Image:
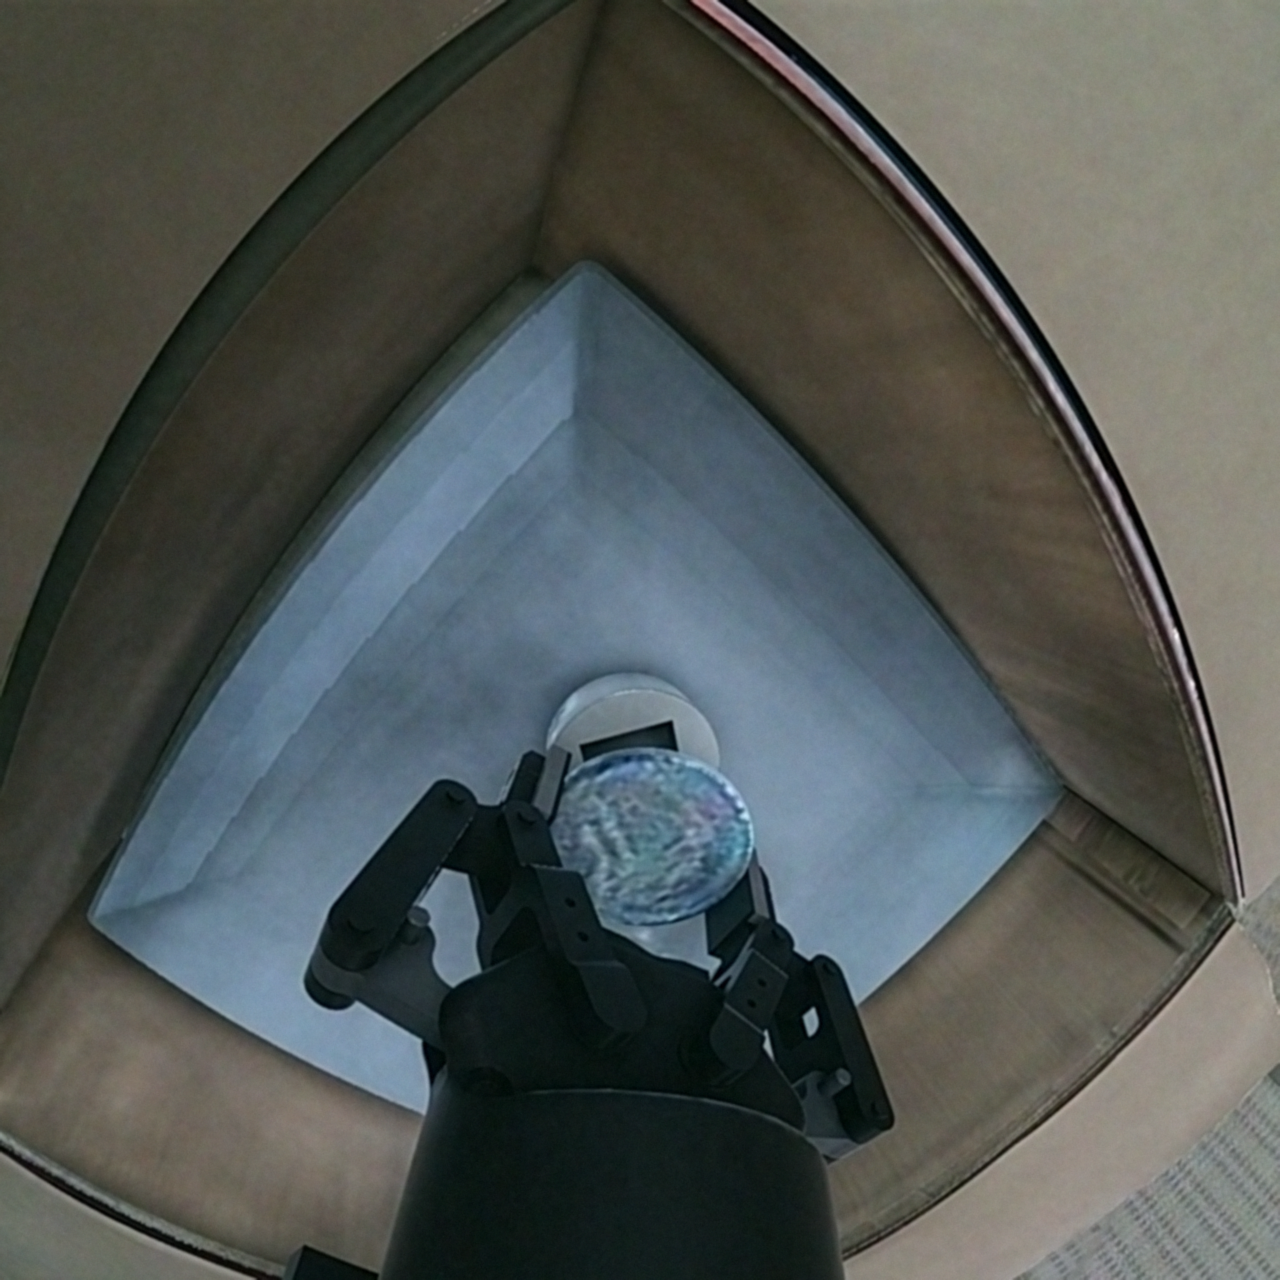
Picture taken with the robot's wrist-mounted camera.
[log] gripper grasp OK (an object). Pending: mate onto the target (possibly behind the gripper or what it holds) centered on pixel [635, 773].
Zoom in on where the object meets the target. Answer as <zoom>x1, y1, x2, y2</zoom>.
<zoom>410, 620, 830, 1040</zoom>
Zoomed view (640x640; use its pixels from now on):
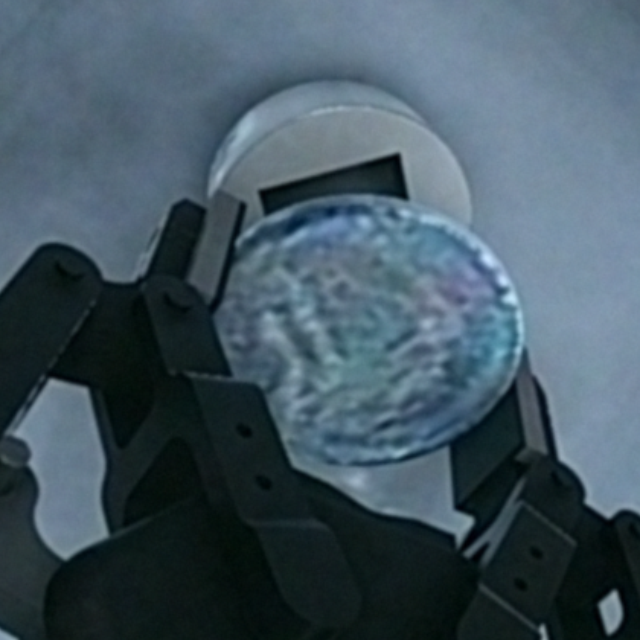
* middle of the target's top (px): (344, 233)
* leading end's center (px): (358, 335)
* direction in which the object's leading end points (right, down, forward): [0.01, -0.31, 0.95]
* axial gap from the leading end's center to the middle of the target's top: 28.2 mm
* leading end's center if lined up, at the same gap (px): (372, 300)
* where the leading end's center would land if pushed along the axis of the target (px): (331, 266)
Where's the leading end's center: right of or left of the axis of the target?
left
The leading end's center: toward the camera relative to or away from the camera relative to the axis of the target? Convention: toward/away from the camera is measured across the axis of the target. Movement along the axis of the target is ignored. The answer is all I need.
away
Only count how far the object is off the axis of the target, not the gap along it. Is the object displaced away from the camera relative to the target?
Yes
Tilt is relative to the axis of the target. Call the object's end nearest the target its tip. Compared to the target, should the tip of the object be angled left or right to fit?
Left.
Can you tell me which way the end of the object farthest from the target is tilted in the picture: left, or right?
Left
